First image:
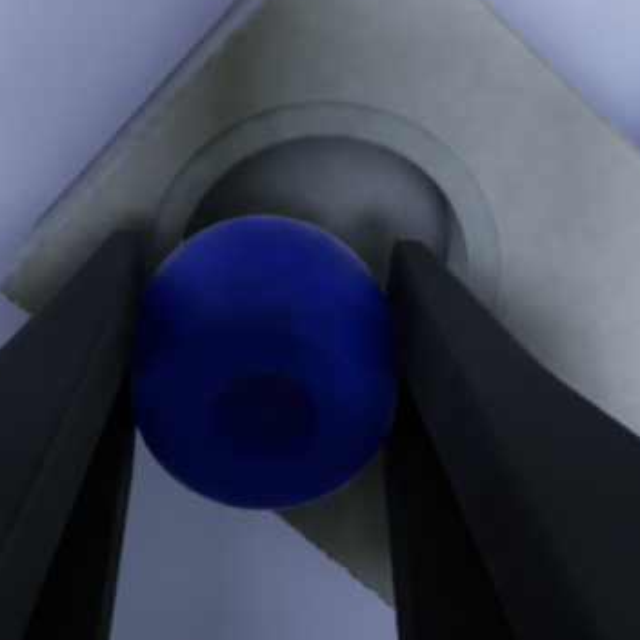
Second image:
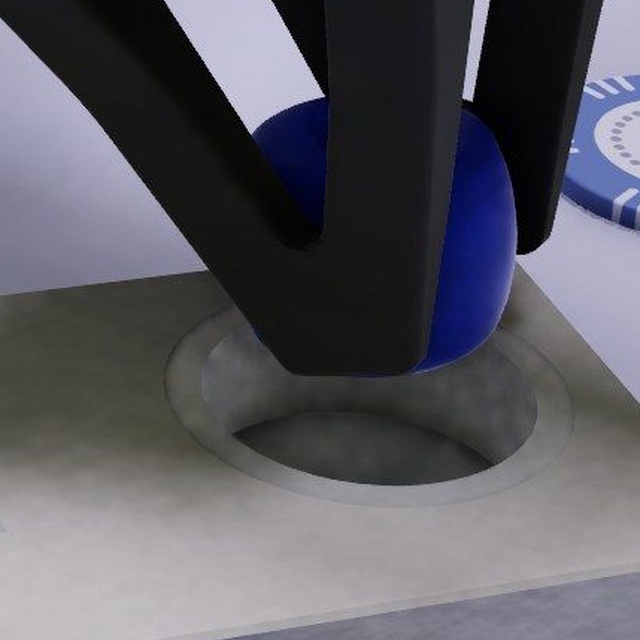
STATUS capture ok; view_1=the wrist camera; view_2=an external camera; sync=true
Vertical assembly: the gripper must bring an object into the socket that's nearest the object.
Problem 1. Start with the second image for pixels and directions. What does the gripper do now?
Swing the object's rear end 7° right and 3° toward the camera, pivoting on its leading end. Move the object 7.3 mm toward the camera. Then slide it straight in.
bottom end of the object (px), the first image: (263, 307)
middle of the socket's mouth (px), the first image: (322, 275)
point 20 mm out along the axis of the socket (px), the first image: (334, 348)
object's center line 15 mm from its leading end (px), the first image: (263, 383)
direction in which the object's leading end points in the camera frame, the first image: [0.02, -0.46, 0.89]
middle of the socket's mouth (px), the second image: (369, 392)
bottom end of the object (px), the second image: (375, 328)
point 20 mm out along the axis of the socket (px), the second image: (389, 214)
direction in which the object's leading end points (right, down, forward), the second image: [0.04, 0.92, 0.39]
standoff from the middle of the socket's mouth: 3.0 mm
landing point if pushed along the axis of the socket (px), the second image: (372, 354)
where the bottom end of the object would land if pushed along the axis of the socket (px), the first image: (262, 297)
